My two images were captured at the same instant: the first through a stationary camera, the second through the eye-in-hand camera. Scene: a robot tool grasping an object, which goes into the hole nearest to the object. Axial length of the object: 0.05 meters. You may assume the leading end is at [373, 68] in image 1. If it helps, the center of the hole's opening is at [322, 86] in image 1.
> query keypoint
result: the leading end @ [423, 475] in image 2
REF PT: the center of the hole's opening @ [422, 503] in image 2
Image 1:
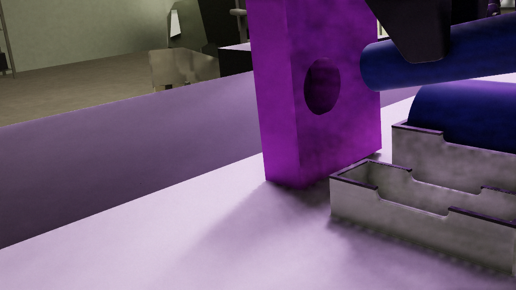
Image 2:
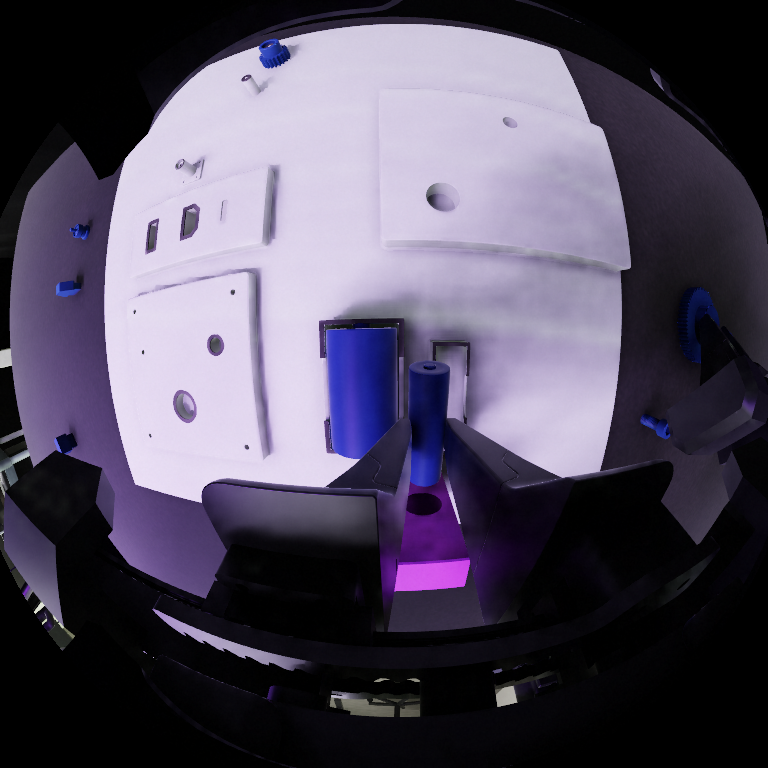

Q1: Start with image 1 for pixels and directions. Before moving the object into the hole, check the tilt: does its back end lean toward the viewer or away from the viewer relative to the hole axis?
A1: Toward
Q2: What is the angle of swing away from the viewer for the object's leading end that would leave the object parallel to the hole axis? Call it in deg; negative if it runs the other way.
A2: -3
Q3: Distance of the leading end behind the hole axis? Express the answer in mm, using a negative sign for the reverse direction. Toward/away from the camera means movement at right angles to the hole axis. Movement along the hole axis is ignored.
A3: -1.2
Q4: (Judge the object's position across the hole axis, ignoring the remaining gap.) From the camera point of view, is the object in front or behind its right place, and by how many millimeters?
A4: In front, 1.2 mm
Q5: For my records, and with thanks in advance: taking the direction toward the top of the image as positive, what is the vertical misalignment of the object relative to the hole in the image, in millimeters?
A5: +7.4 mm
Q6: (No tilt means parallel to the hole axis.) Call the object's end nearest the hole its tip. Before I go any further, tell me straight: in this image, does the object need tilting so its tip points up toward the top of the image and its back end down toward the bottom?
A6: Yes
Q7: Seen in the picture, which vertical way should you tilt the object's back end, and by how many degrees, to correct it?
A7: Down, 12°
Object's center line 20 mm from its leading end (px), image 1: [431, 57]
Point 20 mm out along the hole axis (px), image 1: [372, 92]
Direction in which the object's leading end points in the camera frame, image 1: [-0.65, 0.04, 0.76]
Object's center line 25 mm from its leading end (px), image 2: [426, 427]
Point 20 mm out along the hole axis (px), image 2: [423, 467]
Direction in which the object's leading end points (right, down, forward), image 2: [0.02, 0.91, 0.40]
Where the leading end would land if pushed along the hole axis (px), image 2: [422, 512]
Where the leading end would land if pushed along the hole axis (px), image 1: [322, 64]
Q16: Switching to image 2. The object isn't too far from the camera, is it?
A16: No, it isn't.
